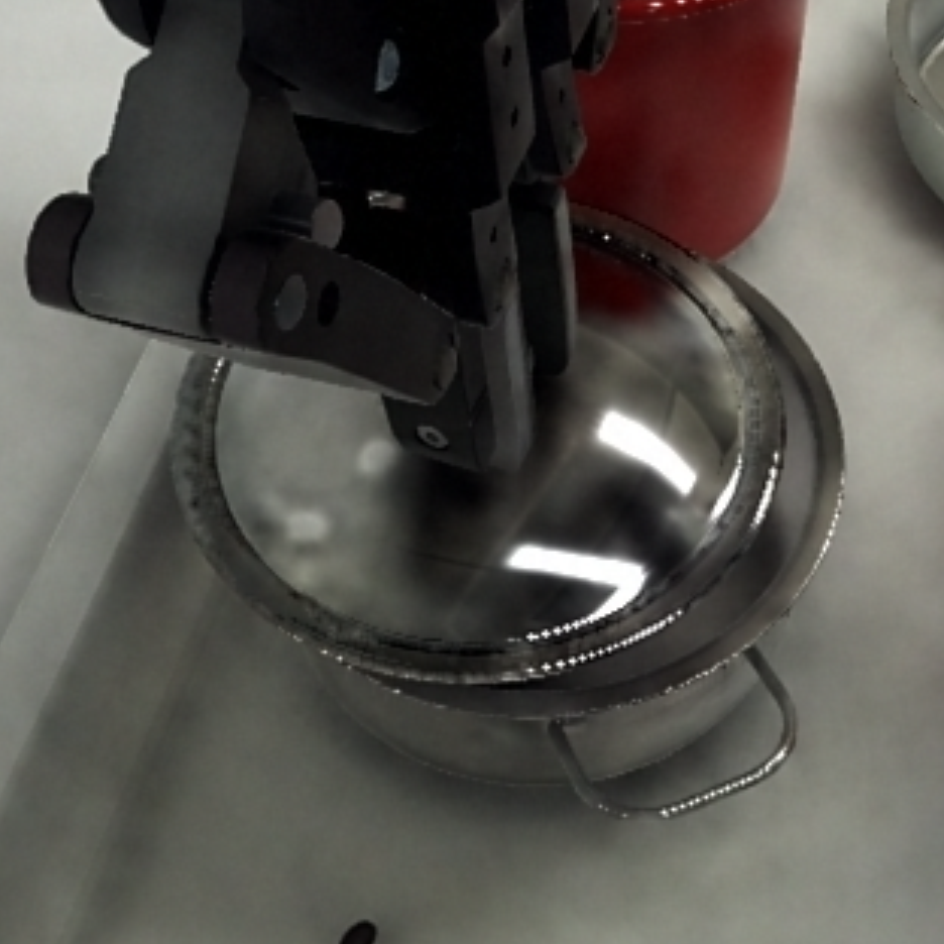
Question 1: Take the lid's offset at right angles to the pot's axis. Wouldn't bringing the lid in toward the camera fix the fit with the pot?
Yes
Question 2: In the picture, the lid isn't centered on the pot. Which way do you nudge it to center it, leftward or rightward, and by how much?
Rightward, 9.3 mm
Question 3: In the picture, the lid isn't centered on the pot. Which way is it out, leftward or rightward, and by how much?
Leftward, 9.3 mm
